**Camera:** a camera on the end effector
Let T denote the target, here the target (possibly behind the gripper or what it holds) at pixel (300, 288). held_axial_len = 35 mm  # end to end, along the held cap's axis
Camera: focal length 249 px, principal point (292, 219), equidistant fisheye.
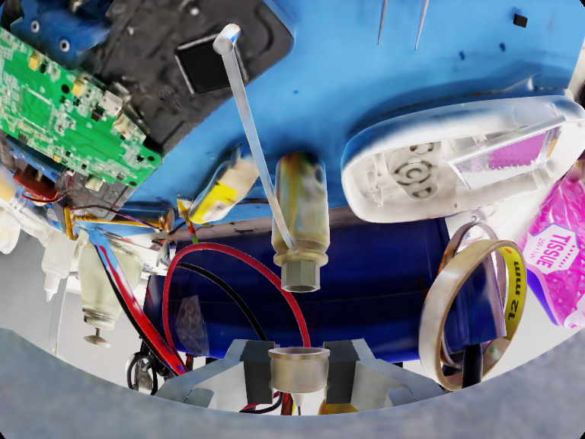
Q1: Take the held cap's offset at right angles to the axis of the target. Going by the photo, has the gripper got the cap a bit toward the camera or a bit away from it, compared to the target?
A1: A bit toward the camera, 3.8 mm.
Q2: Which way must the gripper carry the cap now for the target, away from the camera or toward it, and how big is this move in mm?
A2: Away from the camera, 3.8 mm.
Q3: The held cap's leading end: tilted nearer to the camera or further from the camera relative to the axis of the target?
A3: Nearer
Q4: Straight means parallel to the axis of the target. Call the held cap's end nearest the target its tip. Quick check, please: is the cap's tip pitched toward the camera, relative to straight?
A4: Yes
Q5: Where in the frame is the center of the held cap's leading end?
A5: (299, 350)
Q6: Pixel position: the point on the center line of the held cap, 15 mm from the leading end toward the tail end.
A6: (299, 393)
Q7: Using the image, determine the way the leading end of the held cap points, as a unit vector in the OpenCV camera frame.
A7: [0.00, -0.92, 0.39]
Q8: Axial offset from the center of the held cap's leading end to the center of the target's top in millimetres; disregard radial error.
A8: 21.8 mm
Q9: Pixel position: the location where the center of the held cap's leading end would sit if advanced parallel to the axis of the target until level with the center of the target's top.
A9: (299, 286)
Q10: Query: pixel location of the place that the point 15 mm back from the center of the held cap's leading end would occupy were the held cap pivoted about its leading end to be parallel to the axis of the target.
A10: (298, 394)
